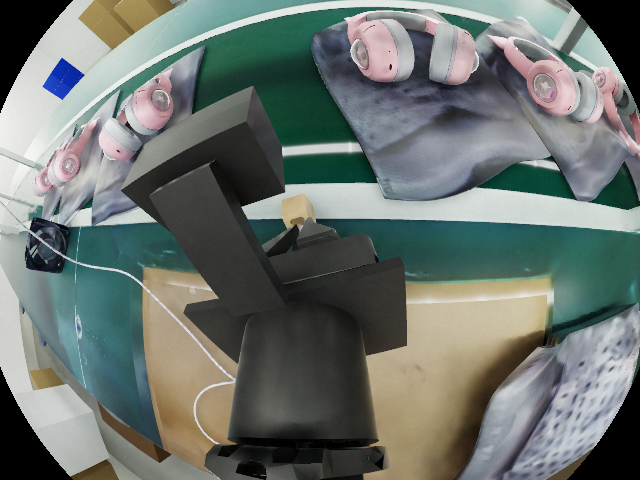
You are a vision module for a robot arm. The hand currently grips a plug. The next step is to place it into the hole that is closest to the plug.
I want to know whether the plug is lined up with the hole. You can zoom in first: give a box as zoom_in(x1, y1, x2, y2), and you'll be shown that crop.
zoom_in(250, 180, 350, 280)
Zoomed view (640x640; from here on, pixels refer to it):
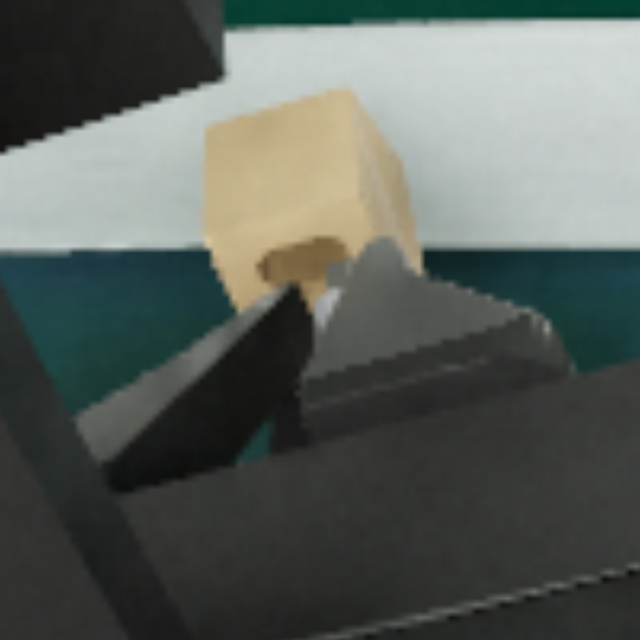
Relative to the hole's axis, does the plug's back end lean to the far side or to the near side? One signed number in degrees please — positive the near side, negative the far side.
-5
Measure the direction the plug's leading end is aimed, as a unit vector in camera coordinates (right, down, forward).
[-0.11, -0.76, 0.64]
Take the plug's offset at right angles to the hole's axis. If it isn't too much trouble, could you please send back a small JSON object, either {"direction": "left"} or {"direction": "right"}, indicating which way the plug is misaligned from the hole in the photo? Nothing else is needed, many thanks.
{"direction": "right"}
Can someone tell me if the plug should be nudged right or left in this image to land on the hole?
It should be nudged left.
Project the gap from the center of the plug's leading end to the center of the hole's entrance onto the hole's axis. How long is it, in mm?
4.5 mm
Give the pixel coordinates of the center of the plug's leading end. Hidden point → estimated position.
[354, 264]
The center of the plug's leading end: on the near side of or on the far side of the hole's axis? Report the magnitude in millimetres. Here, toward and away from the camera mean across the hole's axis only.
near side, 2.8 mm
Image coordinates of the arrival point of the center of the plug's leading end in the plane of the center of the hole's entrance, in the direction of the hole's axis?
[352, 243]
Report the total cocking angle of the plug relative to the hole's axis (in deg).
5°
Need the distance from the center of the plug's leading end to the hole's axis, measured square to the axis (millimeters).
7.4 mm
